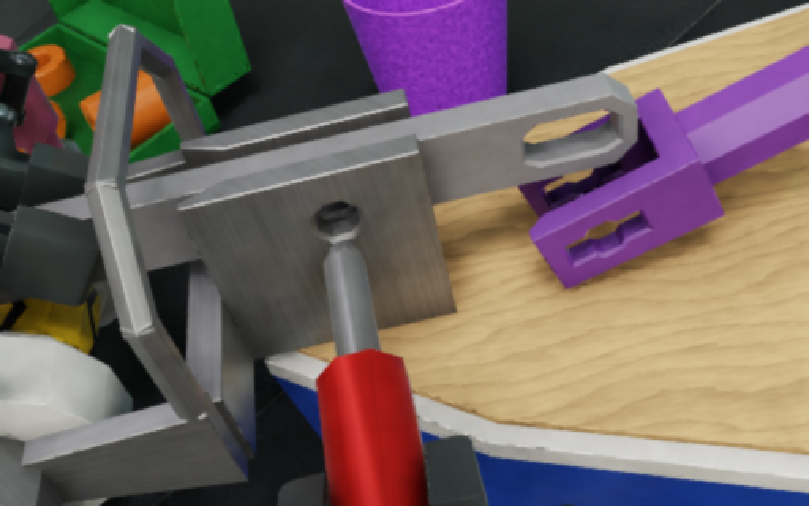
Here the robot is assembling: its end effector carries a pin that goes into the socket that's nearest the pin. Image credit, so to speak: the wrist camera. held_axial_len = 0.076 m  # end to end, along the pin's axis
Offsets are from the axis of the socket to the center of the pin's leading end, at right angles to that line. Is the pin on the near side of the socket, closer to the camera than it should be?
No
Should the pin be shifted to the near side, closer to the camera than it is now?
Yes
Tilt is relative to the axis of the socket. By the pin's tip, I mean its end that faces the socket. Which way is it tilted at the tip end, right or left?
left
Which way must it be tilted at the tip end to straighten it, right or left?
right
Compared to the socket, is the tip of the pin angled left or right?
Left.
